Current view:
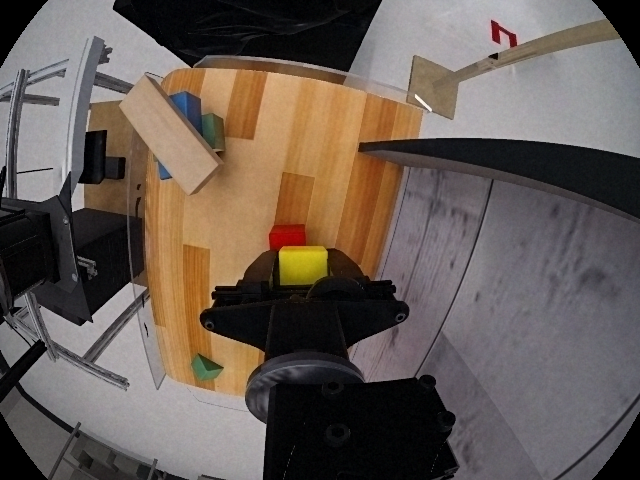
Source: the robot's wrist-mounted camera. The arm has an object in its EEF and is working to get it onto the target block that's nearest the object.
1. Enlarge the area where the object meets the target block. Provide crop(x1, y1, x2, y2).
crop(250, 200, 360, 310)
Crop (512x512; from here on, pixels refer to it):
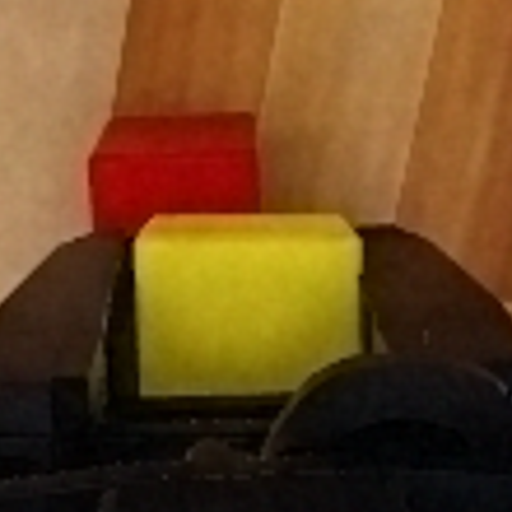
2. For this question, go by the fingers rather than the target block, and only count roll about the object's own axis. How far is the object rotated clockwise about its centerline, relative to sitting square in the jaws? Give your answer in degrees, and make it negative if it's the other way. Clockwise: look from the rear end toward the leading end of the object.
2
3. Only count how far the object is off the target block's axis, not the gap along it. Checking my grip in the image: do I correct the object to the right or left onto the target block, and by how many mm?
Left, 12.2 mm
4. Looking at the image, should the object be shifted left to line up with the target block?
Yes
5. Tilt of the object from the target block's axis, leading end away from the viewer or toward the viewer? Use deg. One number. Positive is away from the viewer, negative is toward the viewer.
14
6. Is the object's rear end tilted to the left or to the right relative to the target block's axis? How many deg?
1° left
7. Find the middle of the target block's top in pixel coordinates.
[176, 234]
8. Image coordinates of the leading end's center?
[246, 308]
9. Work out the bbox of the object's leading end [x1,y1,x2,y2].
[149, 214, 342, 400]
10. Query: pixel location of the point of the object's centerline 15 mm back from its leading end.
[248, 326]
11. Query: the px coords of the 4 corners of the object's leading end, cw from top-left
[149, 215], [342, 214], [341, 398], [152, 400]
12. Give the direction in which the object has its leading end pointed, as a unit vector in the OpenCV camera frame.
[-0.08, -0.07, 0.99]
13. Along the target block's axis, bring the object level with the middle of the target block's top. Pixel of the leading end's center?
[244, 249]
